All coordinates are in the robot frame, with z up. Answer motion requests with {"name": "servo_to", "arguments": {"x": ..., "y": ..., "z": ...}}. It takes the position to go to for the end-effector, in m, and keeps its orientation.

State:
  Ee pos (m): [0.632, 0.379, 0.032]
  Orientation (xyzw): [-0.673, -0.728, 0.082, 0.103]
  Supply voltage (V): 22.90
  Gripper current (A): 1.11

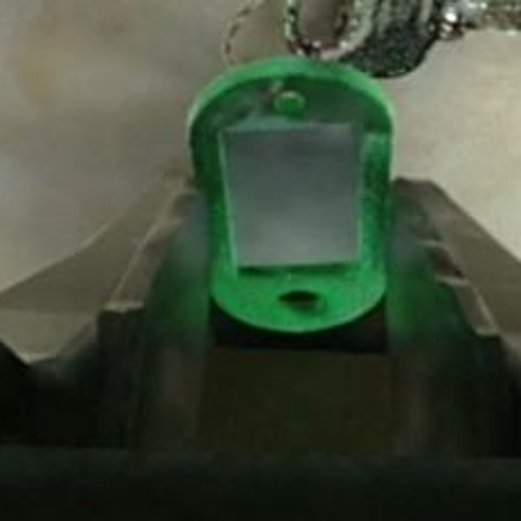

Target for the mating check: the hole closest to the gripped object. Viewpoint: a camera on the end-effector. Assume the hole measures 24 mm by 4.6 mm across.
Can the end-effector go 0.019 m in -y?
{"name": "servo_to", "arguments": {"x": 0.632, "y": 0.360, "z": 0.032}}
